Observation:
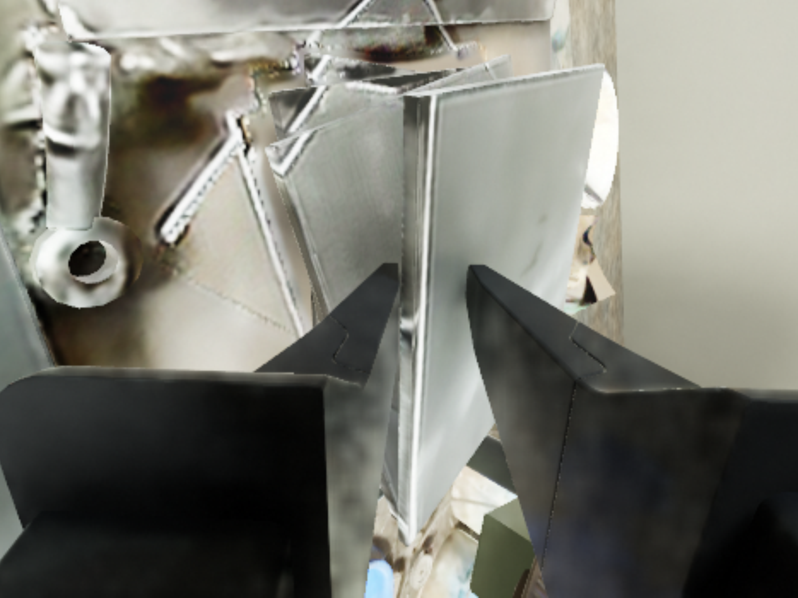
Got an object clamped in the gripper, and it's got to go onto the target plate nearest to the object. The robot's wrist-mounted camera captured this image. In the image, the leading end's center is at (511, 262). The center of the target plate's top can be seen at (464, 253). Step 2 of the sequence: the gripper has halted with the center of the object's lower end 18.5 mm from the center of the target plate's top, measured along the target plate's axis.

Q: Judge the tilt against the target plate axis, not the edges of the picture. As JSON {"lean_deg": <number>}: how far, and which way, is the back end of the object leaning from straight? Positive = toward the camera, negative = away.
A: {"lean_deg": -7}
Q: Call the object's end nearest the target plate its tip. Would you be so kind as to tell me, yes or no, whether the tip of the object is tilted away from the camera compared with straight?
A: No
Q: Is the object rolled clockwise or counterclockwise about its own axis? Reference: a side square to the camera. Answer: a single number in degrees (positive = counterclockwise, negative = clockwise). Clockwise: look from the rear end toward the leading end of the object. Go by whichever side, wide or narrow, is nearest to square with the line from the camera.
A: +30
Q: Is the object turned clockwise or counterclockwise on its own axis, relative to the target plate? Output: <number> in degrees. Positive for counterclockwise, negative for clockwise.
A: -8
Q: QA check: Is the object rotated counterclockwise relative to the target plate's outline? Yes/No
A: No
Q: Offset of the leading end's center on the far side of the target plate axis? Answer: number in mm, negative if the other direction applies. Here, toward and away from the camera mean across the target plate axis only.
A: +0.5
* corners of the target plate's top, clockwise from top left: (270, 145), (513, 52), (550, 302), (397, 524)
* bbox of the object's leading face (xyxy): [396, 63, 594, 539]
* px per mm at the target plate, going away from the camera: 1.5
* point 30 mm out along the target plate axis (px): (545, 267)
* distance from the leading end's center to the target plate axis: 0.6 mm
